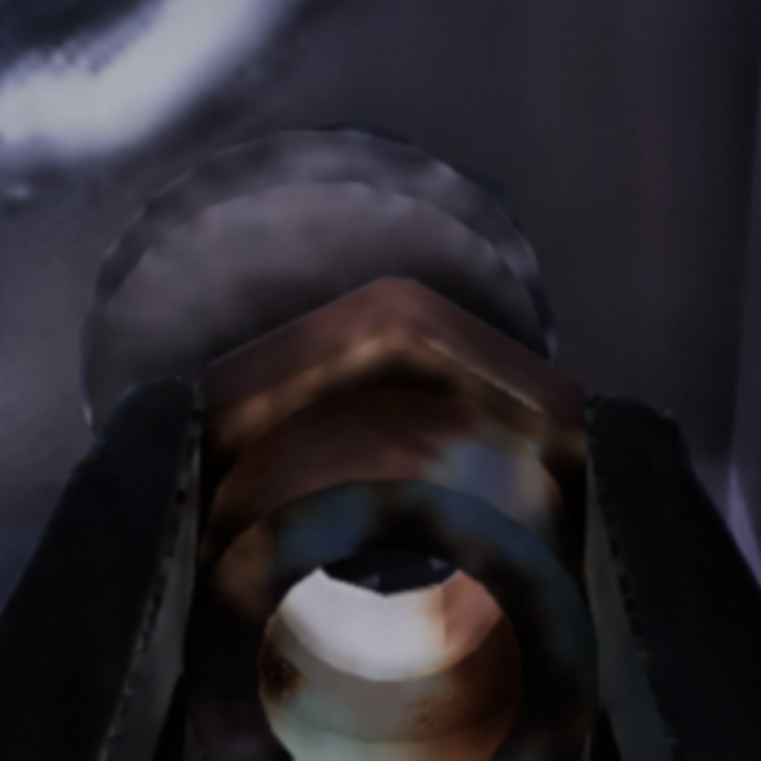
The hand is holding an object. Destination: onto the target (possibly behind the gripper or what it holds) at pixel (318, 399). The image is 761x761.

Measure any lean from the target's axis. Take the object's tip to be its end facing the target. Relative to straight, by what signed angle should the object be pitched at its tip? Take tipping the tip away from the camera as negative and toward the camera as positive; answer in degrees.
+7°
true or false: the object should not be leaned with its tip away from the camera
true
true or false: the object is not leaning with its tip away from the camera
false
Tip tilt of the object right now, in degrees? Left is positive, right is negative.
-3°
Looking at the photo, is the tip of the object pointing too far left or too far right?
It's pointing too far right.
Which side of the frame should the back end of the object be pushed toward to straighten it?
Right
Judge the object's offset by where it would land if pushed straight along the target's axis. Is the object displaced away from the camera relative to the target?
Yes
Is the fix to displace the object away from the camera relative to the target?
No
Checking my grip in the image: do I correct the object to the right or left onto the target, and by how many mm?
Left, 4.2 mm
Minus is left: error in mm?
4.2 mm
